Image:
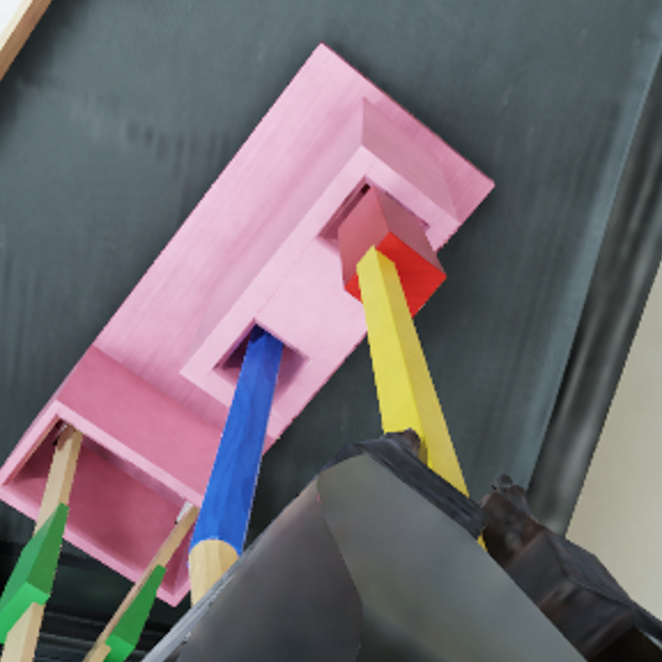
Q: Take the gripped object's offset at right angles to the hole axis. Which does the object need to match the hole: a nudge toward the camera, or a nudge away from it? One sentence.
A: It needs a nudge away from the camera.
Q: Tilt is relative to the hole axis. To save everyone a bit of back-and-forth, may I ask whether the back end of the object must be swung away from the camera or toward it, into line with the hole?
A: Away
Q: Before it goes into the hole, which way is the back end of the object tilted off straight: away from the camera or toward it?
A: The back end is tilted 4.4° toward the camera.
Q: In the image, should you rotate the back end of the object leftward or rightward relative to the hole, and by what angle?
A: Leftward, 2.9°
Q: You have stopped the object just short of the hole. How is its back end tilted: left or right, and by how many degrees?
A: Right, 2.9°
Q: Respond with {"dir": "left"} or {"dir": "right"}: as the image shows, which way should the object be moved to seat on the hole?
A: {"dir": "left"}
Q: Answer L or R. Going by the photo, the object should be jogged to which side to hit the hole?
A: L
